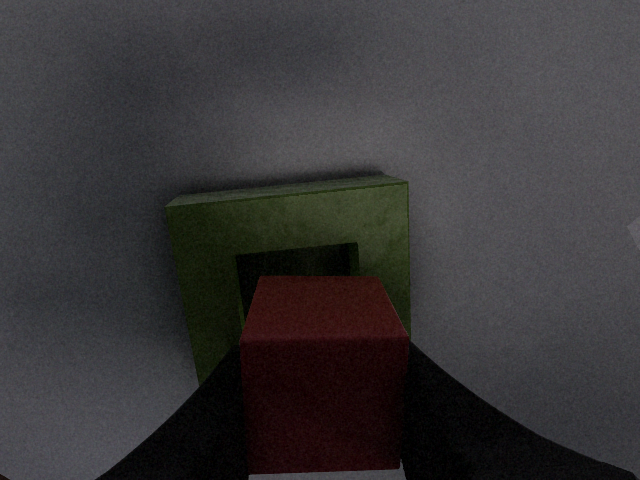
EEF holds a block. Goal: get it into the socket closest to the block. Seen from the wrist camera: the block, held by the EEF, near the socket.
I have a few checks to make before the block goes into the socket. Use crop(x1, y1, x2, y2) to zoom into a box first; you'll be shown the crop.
crop(210, 180, 480, 450)
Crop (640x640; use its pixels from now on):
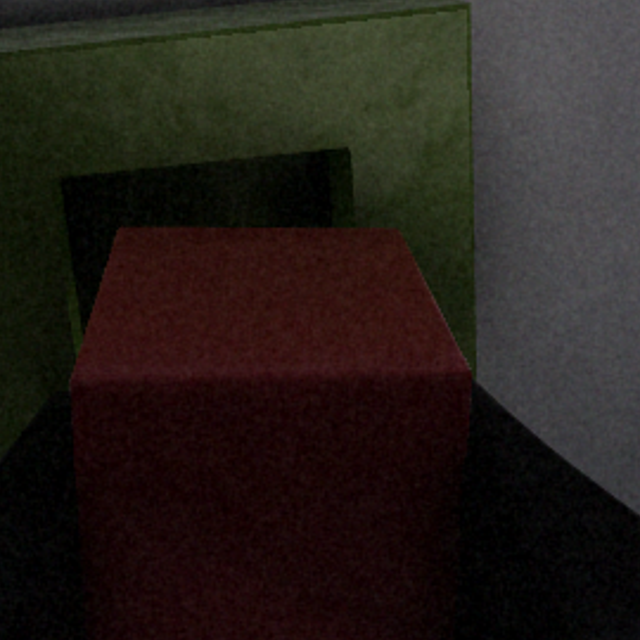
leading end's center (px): [259, 352]
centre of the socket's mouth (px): [216, 299]
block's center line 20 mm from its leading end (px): [265, 431]
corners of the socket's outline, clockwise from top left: [48, 179], [350, 142], [364, 404], [89, 449]
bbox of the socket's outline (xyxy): [48, 142, 364, 449]
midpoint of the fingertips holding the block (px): [262, 423]
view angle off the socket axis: 26 deg
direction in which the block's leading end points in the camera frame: [-0.04, -0.27, 0.96]
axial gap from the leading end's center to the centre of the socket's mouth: 10 mm
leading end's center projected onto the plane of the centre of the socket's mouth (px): [249, 323]
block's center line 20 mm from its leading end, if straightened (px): [284, 429]

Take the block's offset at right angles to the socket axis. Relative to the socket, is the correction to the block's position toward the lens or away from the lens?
Toward the lens

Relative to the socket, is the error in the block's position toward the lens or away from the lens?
Away from the lens

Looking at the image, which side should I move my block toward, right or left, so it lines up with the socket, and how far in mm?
Left, 4 mm

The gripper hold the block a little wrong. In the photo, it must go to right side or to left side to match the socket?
Left side

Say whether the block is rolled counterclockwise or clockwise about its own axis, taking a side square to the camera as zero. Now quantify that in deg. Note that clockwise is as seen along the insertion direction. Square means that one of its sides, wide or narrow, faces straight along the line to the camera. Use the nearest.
4 deg clockwise

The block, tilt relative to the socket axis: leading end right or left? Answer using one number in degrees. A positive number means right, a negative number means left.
7

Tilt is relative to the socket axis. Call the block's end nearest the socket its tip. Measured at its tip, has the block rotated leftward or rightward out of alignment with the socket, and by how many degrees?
Rightward, 7°

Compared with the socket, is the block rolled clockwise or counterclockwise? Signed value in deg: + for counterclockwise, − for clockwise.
-5

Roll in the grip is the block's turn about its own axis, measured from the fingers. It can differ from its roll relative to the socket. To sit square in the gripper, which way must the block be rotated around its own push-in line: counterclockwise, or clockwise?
It must be rotated counterclockwise, by 3 degrees.
